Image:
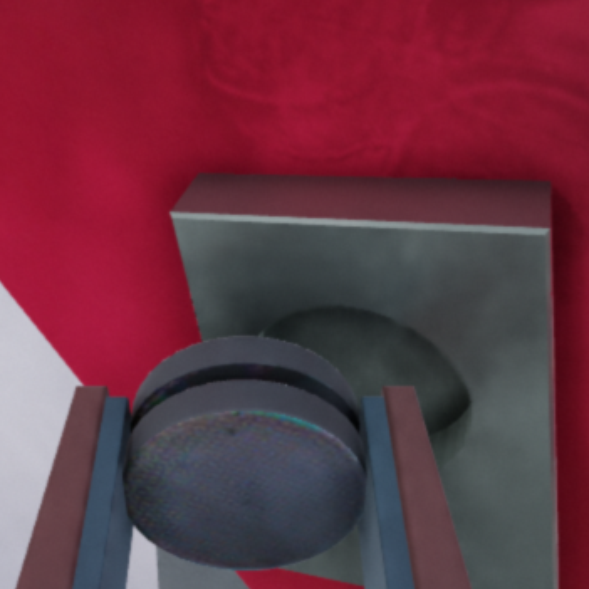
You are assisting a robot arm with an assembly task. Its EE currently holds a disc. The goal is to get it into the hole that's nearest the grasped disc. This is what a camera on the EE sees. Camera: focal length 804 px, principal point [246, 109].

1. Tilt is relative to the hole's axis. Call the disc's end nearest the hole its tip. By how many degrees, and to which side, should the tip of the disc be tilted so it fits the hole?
19° to the right
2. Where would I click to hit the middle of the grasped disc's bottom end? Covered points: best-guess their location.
[245, 418]
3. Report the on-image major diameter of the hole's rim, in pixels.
234
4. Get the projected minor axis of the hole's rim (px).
159
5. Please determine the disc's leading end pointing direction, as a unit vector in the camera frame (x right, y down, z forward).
[0.01, -0.48, 0.88]
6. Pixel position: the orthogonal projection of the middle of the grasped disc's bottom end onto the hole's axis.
[340, 445]
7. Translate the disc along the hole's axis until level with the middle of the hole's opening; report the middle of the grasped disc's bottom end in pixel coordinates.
[265, 371]
